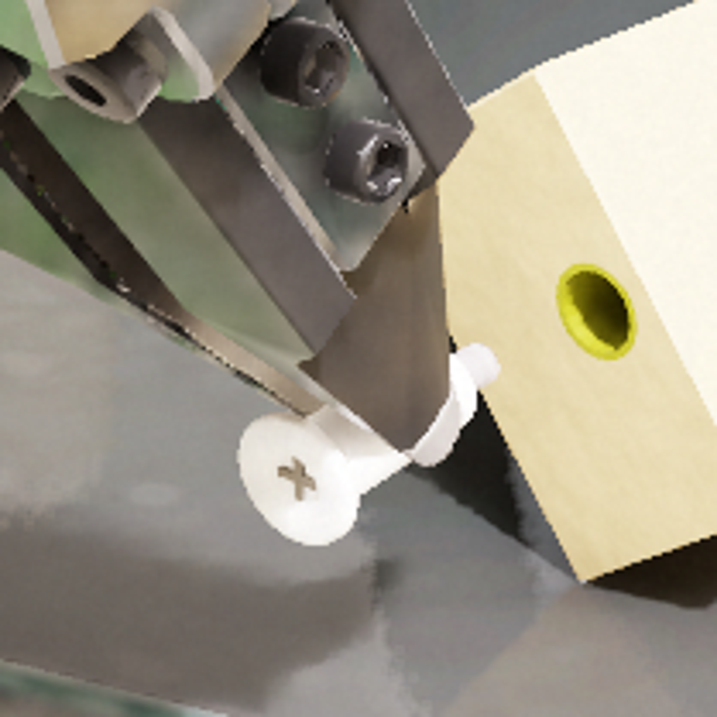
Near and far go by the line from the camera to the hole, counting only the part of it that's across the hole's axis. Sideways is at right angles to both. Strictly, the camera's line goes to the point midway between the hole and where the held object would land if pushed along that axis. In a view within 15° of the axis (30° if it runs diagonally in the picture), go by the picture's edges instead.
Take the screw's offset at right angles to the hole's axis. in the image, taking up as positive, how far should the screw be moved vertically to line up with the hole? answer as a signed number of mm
-0.9 mm
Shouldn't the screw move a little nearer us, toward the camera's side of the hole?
No
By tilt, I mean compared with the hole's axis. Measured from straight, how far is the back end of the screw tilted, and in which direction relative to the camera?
4.2°, toward the camera
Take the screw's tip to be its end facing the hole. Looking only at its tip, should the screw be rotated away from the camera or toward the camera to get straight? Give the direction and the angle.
Toward the camera, 4.2°
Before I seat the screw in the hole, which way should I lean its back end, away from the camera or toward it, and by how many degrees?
Away from the camera, by 4.2 degrees.
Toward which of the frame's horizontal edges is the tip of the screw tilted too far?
Toward the top edge
